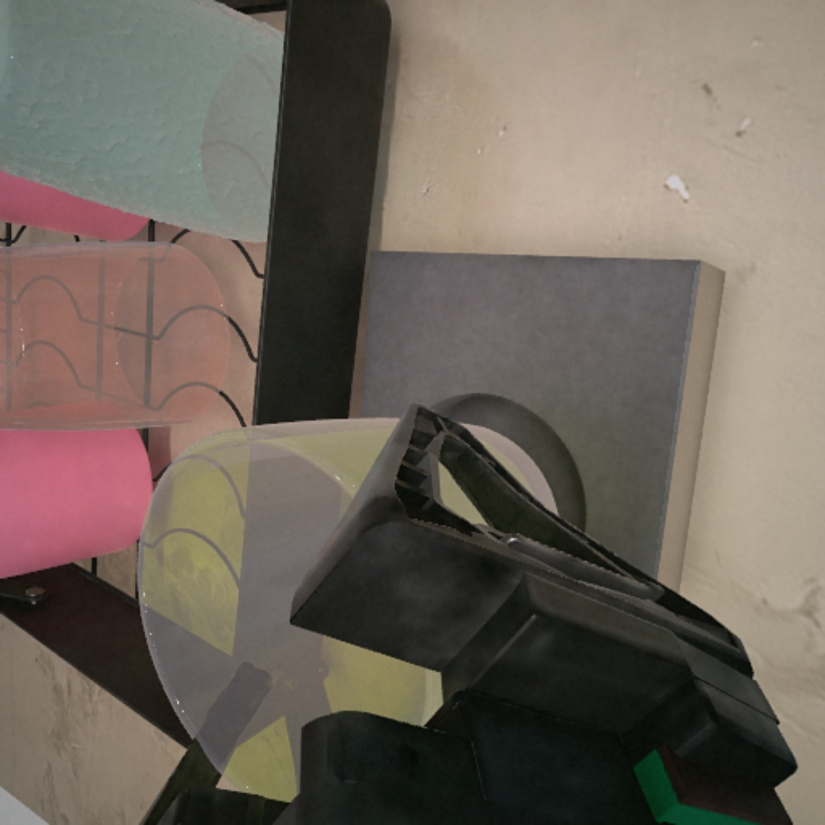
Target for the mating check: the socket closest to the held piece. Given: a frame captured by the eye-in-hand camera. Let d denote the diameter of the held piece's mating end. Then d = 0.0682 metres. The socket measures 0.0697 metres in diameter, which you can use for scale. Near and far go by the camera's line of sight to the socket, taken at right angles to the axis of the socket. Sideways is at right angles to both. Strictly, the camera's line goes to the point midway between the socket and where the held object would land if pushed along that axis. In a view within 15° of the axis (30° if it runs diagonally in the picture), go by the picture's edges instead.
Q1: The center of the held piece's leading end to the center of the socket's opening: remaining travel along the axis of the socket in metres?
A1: 0.004 m

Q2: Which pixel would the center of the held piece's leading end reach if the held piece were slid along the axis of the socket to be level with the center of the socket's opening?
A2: (475, 515)

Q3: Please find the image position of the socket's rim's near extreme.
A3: (572, 457)

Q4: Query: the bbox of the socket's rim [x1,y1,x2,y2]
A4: [390, 394, 585, 608]

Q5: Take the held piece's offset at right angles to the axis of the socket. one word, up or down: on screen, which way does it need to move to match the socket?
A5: up

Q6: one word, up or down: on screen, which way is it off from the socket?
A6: down

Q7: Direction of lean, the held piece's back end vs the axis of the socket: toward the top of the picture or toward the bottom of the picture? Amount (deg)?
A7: 1 deg down

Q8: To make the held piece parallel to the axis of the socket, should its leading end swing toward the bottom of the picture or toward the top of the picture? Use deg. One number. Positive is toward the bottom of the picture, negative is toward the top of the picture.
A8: 1

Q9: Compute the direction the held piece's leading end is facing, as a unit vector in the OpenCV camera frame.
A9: [0.54, -0.12, 0.84]

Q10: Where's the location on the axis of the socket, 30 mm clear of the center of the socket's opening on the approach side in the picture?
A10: (431, 523)

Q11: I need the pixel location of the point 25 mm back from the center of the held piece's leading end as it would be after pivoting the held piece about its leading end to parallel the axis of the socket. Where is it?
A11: (428, 538)

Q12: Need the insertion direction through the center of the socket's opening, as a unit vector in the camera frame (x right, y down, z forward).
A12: [0.54, -0.10, 0.84]

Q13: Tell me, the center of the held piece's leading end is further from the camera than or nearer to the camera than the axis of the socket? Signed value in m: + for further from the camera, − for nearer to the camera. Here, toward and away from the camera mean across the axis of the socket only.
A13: 0.004

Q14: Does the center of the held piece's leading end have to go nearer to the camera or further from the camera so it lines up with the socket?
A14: nearer

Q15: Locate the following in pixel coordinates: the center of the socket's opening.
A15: (479, 501)

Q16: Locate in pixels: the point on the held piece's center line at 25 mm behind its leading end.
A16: (429, 540)
